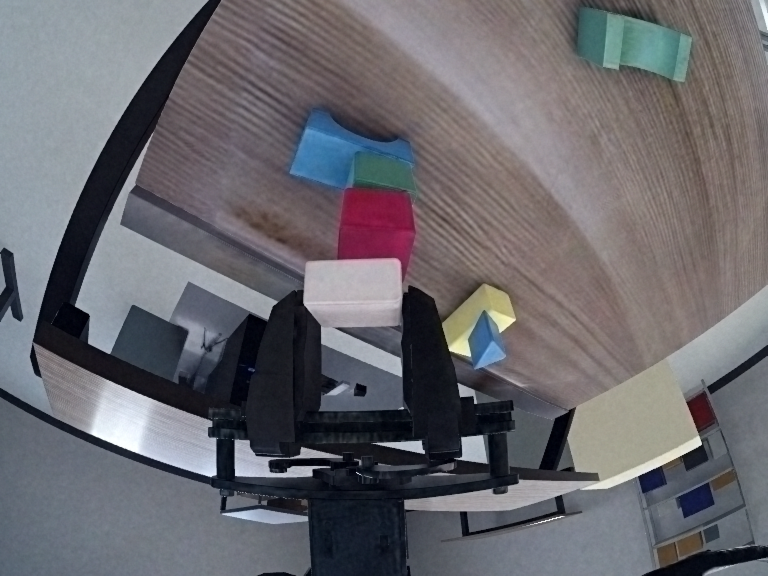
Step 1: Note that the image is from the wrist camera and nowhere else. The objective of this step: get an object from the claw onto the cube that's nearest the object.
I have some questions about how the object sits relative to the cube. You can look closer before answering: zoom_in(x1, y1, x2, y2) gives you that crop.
zoom_in(270, 150, 460, 340)
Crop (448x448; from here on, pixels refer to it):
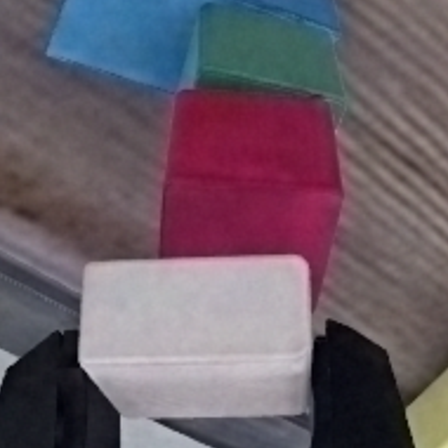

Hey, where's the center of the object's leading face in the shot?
[204, 295]

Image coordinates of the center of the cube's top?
[245, 256]

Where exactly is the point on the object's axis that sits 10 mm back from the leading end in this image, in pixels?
[204, 359]

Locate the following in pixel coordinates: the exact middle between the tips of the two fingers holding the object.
[205, 355]

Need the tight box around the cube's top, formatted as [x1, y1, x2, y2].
[155, 178, 347, 322]

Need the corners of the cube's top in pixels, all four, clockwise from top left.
[163, 178], [347, 193], [315, 322], [155, 312]

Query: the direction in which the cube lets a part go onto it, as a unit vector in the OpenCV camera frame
[-0.04, -0.73, 0.69]

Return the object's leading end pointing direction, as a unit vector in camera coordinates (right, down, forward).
[-0.02, -0.94, 0.34]

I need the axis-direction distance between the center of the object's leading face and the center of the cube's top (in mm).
18.0

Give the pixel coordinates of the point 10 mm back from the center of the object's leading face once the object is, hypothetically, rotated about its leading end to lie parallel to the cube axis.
[203, 345]

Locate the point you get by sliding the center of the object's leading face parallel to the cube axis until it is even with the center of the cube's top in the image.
[206, 218]

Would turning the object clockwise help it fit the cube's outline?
Yes.

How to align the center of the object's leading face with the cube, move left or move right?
Right

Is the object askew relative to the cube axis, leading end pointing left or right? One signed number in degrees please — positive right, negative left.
0

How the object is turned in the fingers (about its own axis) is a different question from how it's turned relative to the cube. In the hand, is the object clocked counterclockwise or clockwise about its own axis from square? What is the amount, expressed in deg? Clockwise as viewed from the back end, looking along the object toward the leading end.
1° counterclockwise

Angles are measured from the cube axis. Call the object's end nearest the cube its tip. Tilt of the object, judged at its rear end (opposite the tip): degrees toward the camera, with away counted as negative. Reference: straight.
-23°

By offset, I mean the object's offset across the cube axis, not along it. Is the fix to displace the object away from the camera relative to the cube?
Yes

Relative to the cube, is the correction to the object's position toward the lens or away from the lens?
Away from the lens
